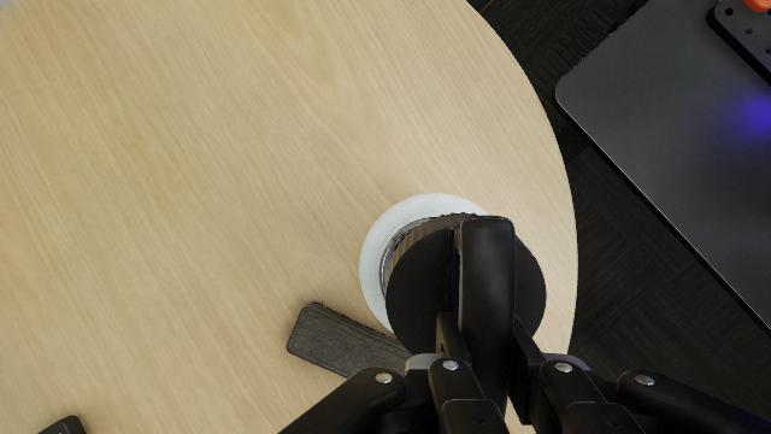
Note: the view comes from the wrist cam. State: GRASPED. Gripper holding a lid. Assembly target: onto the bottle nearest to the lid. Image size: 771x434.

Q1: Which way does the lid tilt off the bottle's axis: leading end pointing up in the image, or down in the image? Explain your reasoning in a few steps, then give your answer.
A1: Leading end at [458, 281]
50 mm back along its center line: [478, 339]
If it were straight, that would be at [467, 297]
The difference has a component of 43.0 px down in the image
At about 2.81 px/mm, that's 43.0 / 2.81 = 15.3 mm
Its rear end leans asin(15.3 / 50) = 18° that way, so its leading end points up in the image
=> up
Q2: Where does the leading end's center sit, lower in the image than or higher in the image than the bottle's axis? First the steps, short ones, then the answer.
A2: Leading end at [458, 281], bottle at [435, 275]
Gap along the axis ≈ 16.9 mm
Pushed straight on, it lands at [456, 278]
Its miss has a component of 2.3 px down in the image
Scale that way ≈ 1.97 px/mm
Offset = 2.3 / 1.97 = 1.2 mm
=> lower
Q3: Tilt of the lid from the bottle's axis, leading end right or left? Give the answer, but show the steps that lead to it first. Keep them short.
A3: Leading end at [458, 281]
50 mm back along its center line: [478, 339]
If it were straight, that would be at [467, 297]
The difference has a component of 11.1 px right
At about 2.83 px/mm, that's 11.1 / 2.83 = 3.9 mm
Its rear end leans asin(3.9 / 50) = 4° that way, so its leading end points left
=> left
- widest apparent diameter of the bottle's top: 114 px
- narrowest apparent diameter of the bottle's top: 111 px
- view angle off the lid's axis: 25°
